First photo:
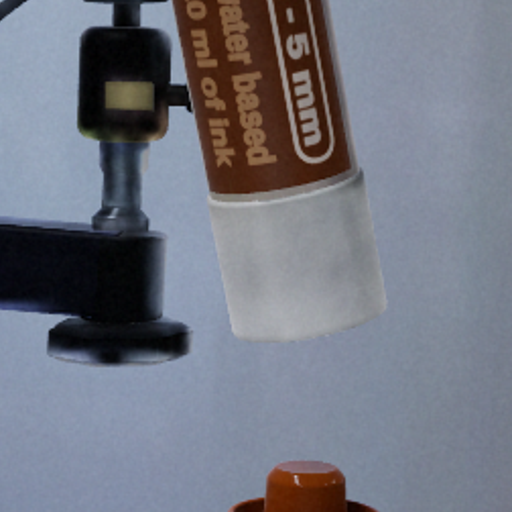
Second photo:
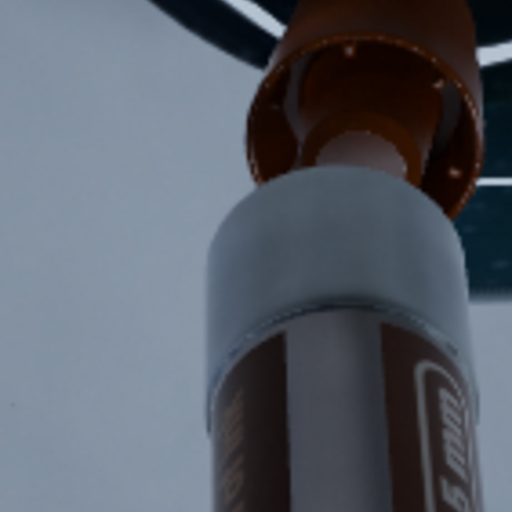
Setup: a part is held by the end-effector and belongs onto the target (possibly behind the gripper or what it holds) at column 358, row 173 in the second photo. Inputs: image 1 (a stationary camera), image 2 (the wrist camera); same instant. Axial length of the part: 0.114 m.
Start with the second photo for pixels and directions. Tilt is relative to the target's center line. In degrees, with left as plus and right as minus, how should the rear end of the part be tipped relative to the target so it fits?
+8°
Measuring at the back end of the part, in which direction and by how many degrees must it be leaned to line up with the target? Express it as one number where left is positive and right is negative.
+8°
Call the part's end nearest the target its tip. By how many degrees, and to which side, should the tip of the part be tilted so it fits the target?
8° to the right
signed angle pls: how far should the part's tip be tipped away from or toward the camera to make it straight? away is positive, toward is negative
+10°
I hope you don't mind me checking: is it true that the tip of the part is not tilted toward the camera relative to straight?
No
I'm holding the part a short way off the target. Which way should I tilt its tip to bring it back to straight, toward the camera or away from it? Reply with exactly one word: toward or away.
away
